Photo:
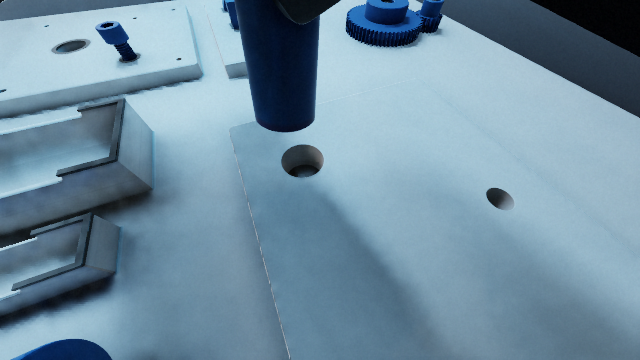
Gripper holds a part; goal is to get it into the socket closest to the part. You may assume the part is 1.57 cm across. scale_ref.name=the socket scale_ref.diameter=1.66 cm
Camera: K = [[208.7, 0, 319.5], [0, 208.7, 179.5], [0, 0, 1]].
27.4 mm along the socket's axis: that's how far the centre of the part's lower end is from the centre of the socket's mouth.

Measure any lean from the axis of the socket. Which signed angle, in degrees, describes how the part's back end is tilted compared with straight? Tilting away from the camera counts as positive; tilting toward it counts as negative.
+9°
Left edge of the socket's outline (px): [281, 162]
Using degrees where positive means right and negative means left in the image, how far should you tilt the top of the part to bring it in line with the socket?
-4°
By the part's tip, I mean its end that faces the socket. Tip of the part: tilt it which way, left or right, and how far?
4° to the right
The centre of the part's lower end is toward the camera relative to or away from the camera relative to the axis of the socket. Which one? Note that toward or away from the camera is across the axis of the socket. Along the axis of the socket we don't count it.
Toward
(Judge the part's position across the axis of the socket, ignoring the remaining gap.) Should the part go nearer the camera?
No
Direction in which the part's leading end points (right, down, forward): [-0.06, 0.69, 0.72]
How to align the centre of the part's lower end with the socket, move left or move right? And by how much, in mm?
Right, 3.7 mm
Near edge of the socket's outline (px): [305, 177]
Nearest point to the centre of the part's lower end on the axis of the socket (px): [297, 99]
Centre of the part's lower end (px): [285, 116]
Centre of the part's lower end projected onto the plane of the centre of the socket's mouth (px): [294, 175]
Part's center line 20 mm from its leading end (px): [280, 26]
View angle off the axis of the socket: 39°
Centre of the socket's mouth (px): [302, 159]
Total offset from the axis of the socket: 7.9 mm
